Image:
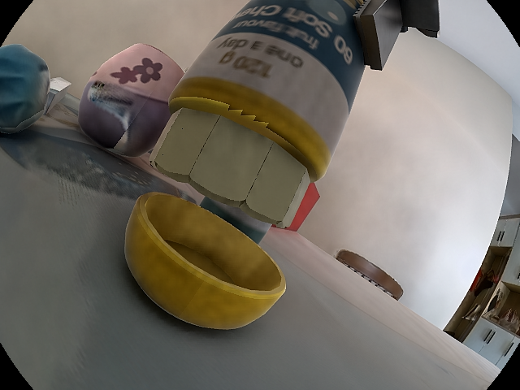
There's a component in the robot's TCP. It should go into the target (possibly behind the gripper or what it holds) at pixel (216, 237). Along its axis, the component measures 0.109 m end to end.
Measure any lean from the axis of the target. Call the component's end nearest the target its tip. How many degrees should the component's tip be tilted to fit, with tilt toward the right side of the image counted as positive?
-7°
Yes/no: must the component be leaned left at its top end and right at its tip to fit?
no
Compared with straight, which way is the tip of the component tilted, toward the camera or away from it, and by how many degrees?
Toward the camera, 6°
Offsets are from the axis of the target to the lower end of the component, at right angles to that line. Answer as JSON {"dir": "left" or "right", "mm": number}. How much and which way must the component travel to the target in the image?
{"dir": "right", "mm": 7.7}
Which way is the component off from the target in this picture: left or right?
left
